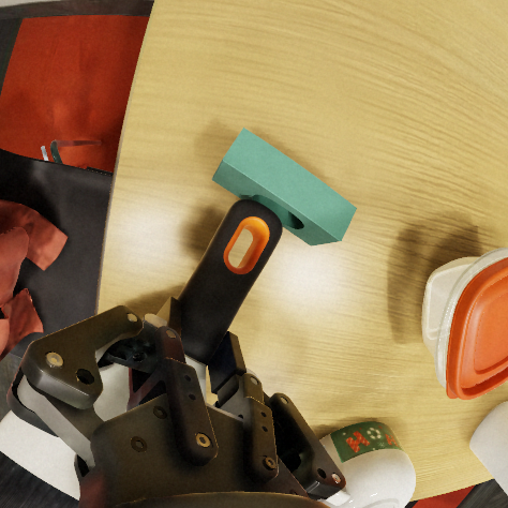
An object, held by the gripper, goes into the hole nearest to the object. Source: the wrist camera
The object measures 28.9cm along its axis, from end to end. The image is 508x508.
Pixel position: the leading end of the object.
(264, 208)

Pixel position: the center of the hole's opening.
(277, 212)

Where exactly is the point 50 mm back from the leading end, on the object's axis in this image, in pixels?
(223, 275)

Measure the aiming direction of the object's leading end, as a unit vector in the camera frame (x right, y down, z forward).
[0.53, -0.84, 0.13]

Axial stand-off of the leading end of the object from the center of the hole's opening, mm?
1.8 mm

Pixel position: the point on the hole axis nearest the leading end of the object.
(276, 214)

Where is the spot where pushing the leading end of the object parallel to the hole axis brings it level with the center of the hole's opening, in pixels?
(265, 206)

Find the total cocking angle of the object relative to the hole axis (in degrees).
0 deg
